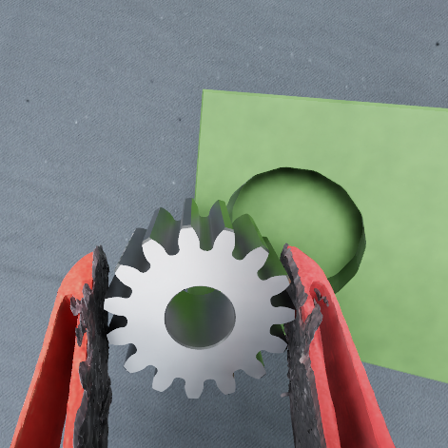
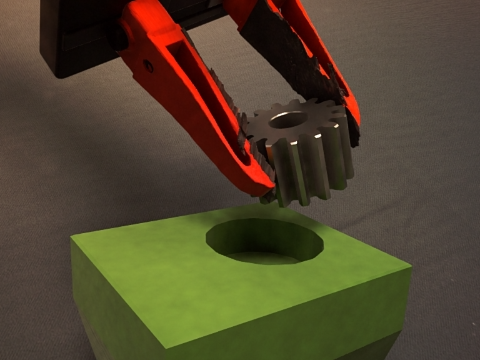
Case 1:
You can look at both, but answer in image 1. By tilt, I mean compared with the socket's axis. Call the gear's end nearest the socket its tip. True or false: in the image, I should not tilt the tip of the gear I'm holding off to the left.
True

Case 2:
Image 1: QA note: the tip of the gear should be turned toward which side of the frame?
Right

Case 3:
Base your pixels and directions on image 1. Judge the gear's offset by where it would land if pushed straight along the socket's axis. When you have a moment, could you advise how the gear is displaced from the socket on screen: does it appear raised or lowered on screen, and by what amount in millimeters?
Lowered, 5.7 mm

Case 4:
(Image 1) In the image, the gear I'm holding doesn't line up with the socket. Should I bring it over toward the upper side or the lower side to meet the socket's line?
upper

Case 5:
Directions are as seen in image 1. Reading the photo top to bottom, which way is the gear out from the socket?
Toward the bottom

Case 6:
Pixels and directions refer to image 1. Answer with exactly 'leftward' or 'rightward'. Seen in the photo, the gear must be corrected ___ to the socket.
rightward

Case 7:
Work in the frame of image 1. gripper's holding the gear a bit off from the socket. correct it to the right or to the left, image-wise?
to the right
